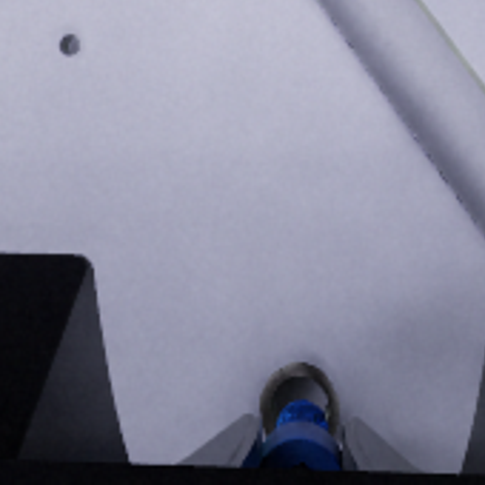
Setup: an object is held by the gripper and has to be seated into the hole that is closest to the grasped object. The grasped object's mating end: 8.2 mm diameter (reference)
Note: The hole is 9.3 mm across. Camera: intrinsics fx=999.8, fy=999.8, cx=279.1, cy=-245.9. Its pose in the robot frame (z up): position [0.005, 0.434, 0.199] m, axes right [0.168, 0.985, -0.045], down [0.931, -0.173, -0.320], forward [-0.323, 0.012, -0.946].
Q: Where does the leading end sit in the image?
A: (302, 429)
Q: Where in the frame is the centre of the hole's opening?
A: (299, 409)
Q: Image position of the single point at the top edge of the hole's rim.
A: (299, 375)
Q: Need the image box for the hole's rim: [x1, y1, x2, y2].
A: [270, 375, 328, 444]
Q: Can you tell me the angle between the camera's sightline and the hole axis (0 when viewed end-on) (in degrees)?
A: 15 degrees
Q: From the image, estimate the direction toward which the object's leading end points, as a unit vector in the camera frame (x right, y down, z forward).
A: [0.04, 0.33, 0.94]
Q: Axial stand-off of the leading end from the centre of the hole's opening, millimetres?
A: Can't tell exactly when looking along the axis: about 0 to 10 mm. A look from the side would settle it.
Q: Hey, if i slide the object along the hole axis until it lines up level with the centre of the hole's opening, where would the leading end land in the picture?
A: (302, 422)
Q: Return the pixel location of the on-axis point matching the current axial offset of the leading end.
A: (298, 416)
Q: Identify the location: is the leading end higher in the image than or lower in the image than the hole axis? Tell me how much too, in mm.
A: lower, 2 mm
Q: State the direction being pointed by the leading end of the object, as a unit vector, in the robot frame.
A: [0.01, -0.01, -1.00]
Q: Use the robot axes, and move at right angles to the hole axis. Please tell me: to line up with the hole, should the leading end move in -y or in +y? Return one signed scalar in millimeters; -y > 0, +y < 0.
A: 0
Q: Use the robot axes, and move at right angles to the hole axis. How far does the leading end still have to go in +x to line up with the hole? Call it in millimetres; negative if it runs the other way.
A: -2
